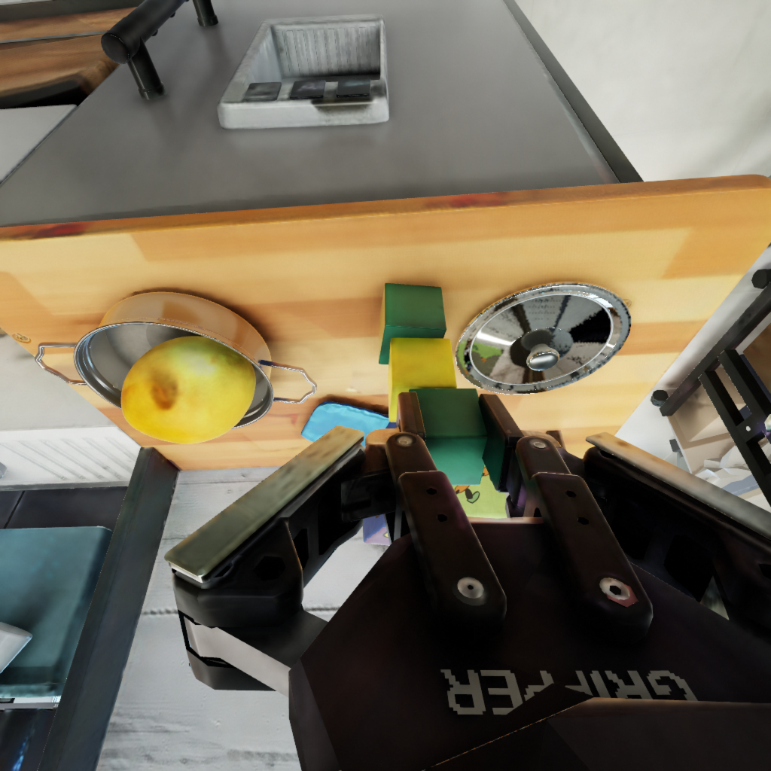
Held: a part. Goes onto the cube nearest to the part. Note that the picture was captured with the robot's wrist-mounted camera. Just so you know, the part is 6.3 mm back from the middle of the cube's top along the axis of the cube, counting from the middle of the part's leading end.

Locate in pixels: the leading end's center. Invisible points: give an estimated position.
[439, 413]

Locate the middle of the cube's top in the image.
[421, 406]

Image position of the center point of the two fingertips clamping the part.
[446, 411]

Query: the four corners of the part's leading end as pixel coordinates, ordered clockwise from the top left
[408, 388], [476, 387], [467, 435], [405, 436]

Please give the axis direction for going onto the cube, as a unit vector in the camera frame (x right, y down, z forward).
[-0.01, -0.81, 0.58]

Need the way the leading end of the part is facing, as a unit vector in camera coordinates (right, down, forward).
[-0.03, -0.62, 0.78]

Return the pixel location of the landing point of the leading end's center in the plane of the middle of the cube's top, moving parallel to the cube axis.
[438, 401]

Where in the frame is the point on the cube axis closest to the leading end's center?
[422, 417]

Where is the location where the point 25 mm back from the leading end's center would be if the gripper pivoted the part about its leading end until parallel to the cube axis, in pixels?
[444, 464]

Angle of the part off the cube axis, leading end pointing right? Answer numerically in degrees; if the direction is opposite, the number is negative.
-3

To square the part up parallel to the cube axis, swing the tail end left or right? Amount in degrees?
left, 3°

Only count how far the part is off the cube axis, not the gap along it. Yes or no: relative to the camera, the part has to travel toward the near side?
No

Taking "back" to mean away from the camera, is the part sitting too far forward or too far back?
too far forward

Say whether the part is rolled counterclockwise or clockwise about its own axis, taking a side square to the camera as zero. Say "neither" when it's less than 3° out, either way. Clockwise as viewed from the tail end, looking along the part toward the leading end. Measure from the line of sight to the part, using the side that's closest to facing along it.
clockwise

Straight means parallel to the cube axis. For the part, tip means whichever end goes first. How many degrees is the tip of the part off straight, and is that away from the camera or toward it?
16°, away from the camera

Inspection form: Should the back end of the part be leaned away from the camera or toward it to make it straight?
The back end should be leaned 16° away from the camera.

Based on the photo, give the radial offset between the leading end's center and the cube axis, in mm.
8.6 mm

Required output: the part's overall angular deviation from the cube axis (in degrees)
16°
